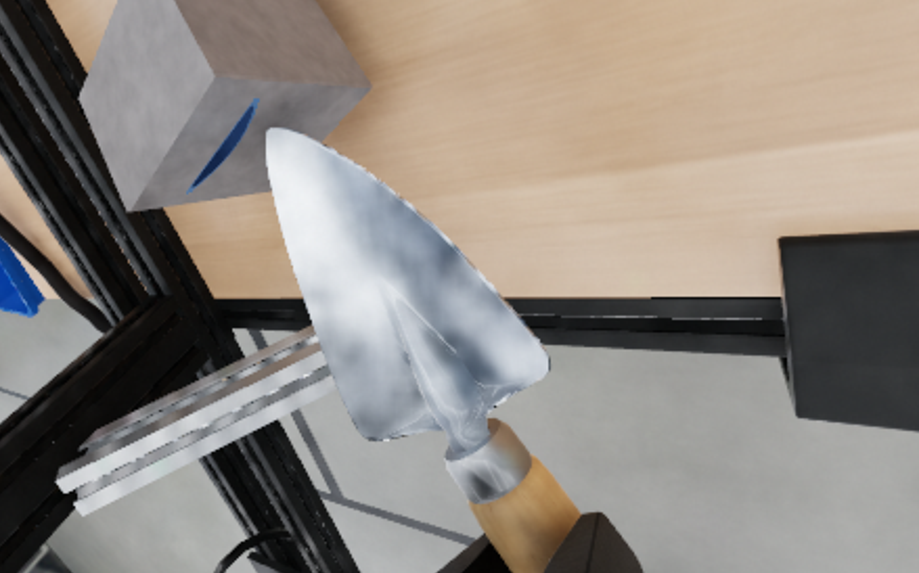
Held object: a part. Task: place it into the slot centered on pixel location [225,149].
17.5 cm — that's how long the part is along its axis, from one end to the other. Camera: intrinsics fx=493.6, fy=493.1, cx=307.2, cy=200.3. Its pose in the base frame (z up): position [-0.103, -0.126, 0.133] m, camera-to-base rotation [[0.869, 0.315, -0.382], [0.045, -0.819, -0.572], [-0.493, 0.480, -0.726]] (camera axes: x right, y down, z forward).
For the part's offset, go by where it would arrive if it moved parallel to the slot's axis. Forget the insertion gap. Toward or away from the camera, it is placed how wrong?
Too much toward the camera
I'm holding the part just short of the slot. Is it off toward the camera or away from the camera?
It's off toward the camera.
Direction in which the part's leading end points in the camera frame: [-0.56, -0.80, 0.23]
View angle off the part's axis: 68°
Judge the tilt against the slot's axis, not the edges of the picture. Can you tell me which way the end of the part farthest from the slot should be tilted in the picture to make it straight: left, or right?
Left
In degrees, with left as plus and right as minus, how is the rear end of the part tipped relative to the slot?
-6°
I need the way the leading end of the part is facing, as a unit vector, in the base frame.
[-0.82, 0.50, -0.27]
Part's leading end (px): [268, 129]
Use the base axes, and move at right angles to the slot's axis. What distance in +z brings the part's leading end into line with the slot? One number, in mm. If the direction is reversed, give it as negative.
5.5
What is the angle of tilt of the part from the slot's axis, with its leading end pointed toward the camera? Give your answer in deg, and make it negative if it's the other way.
4
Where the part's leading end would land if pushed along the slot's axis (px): [263, 120]
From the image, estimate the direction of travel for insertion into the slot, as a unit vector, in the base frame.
[-0.78, 0.48, -0.39]
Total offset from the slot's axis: 12.1 mm
